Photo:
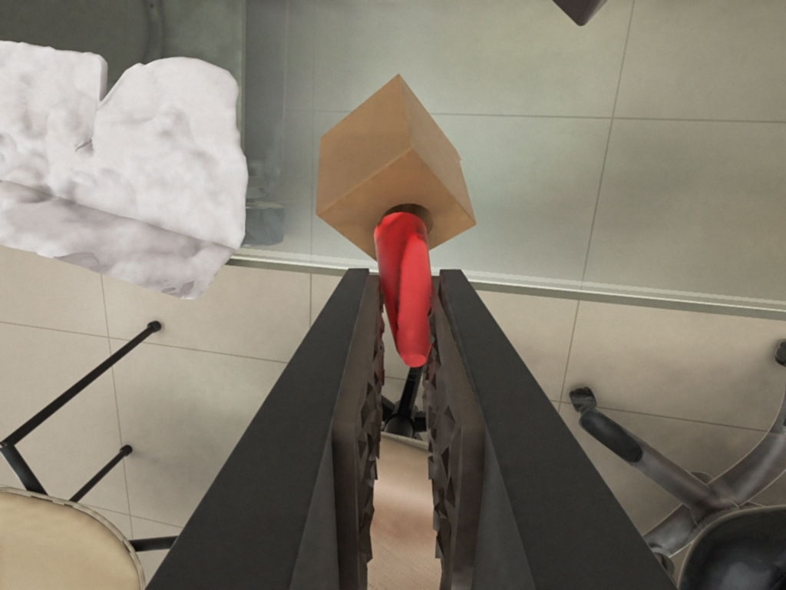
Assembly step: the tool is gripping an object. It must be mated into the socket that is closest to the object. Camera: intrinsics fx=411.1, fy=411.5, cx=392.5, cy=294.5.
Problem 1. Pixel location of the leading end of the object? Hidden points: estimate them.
(400,234)

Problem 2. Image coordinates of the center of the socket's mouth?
(406,224)

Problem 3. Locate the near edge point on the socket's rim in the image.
(404,203)

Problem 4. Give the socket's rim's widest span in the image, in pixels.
55

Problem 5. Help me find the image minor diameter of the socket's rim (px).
40

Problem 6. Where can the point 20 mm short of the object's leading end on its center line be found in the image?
(408,303)

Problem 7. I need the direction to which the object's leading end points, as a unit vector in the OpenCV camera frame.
[-0.06, -0.72, 0.70]

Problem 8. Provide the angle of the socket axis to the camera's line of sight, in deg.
44

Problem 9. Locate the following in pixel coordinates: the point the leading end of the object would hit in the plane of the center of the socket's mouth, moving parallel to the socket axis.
(398,215)

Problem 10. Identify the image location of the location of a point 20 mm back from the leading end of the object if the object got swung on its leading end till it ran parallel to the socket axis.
(409,312)

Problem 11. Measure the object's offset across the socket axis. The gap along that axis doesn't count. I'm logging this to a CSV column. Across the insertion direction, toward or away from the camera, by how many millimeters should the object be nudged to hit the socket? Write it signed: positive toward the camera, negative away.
-3

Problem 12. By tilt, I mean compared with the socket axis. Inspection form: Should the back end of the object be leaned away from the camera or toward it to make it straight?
The back end should be leaned 8° away from the camera.

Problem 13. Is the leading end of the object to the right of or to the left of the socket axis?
left

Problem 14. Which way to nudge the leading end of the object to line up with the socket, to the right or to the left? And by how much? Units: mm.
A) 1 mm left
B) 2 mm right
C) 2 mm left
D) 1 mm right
B
